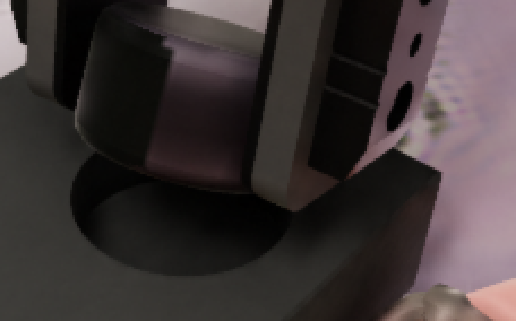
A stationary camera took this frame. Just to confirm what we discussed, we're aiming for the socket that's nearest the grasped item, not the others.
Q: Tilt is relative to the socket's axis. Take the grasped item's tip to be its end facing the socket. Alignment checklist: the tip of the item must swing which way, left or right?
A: right
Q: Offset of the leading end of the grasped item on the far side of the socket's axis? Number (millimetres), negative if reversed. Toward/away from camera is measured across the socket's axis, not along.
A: 1
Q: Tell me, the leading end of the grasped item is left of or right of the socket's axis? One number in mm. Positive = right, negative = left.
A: -1
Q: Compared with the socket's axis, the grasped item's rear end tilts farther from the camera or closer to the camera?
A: Farther
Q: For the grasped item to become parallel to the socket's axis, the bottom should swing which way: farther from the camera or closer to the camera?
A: Farther
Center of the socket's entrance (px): [183, 195]
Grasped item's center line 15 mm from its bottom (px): [207, 50]
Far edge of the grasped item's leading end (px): [172, 126]
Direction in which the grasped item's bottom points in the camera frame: [-0.26, 0.92, 0.29]
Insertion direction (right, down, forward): [-0.06, 0.74, 0.67]
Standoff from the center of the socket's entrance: 7 mm
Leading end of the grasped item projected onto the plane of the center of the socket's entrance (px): [178, 192]
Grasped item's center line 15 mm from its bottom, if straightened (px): [183, 64]
